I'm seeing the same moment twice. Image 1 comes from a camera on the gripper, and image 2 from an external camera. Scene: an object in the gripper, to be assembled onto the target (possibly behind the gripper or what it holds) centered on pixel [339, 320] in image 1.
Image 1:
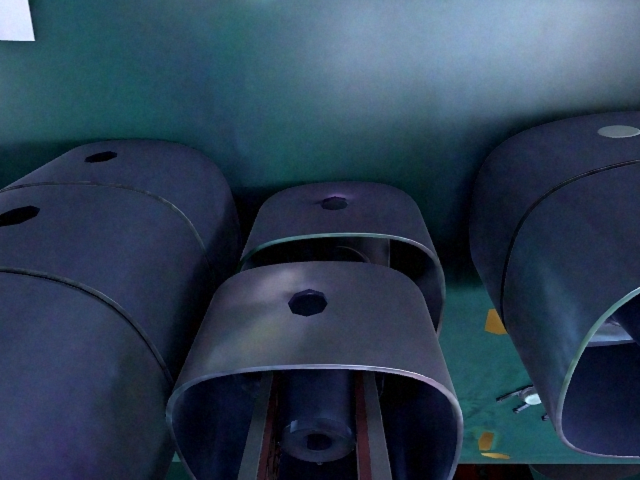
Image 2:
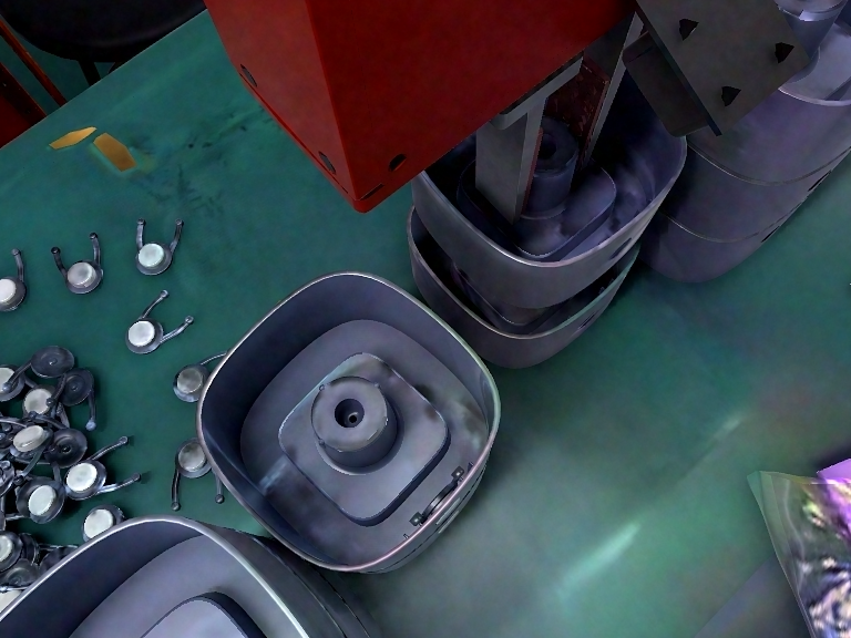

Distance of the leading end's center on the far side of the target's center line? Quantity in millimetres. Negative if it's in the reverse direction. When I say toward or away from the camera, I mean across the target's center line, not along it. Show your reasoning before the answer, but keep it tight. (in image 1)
Image 1: leading end at [320, 345], target at [339, 320]
Image 2: leading end at [530, 198], target at [523, 227]
Let g be the gap along the axis, d the offset away from image 1's camera, and s the offset to the right in image 1
s ≈ -7.1 mm
In image 1 it looks 9.6 mm out along the axis: 0.73 g + 0.69 d + 0.02 s = 9.6
In image 2 it looks 0.6 mm across the axis (right is positive): -0.76 d - 0.65 s = 0.6
Solving: g = 8.4 mm, d = 5.3 mm
Answer: +5.3
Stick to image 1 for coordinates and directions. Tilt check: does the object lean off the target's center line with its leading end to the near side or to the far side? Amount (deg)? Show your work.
Leading end at [320, 345]
30 mm back along its center line: [317, 418]
If it were straight, that would be at [316, 419]
The difference has a component of 1.7 px to the near side
At about 1.72 px/mm, that's 1.7 / 1.72 = 1.0 mm
Its tail end leans asin(1.0 / 30) = 2° that way, so its leading end points to the far side
Answer: 2 degrees to the far side
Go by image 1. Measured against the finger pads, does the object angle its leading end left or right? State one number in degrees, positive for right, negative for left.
0
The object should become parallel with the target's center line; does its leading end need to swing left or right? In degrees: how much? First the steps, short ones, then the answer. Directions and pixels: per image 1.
Leading end at [320, 345]
30 mm back along its center line: [317, 418]
If it were straight, that would be at [316, 419]
The difference has a component of 1.2 px right
At about 3.12 px/mm, that's 1.2 / 3.12 = 0.4 mm
Its tail end leans asin(0.4 / 30) = 1° that way, so its leading end points left
Answer: 1 degree right
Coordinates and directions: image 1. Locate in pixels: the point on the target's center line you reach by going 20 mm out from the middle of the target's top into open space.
[339, 361]
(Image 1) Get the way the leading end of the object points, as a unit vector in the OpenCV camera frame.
[0.03, -0.53, 0.84]
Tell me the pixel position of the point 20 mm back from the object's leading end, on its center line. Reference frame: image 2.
[536, 172]
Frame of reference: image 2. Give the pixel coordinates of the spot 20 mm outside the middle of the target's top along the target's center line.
[528, 202]
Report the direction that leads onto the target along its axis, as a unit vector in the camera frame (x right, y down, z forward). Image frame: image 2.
[0.03, 0.34, 0.94]
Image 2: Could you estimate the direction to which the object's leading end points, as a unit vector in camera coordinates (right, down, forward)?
[0.03, 0.31, 0.95]
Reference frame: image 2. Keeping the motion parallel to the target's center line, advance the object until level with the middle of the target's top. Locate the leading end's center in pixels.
[528, 208]
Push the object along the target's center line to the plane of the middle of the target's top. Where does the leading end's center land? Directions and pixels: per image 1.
[321, 328]
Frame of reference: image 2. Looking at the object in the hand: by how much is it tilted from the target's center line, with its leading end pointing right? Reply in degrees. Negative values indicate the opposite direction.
-1
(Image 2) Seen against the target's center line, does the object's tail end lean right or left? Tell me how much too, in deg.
1 degree right
